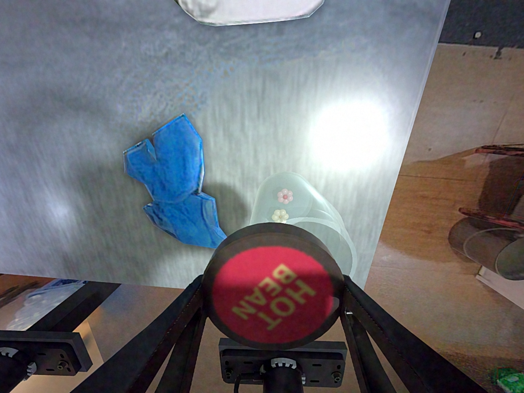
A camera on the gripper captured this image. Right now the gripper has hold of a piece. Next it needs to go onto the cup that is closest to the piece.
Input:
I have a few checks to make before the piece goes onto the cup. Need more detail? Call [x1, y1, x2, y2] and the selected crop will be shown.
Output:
[140, 83, 450, 393]
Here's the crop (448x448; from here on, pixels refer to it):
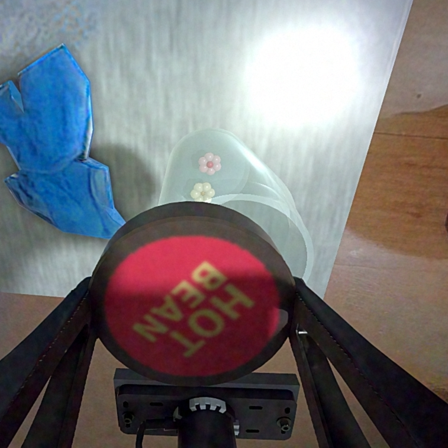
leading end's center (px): [190, 287]
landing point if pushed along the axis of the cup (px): [190, 275]
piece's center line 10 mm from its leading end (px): [190, 308]
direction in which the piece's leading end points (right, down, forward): [0.03, -0.28, 0.96]
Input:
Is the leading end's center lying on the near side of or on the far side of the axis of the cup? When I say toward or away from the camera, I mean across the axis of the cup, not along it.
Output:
far side
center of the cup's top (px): [235, 263]
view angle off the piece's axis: 42°
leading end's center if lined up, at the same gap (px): [238, 274]
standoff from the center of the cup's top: 6.0 mm
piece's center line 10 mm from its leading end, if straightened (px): [190, 309]
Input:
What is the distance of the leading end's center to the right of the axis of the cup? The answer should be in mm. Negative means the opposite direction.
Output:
-18.6
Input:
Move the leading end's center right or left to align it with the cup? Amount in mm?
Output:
right, 18.6 mm
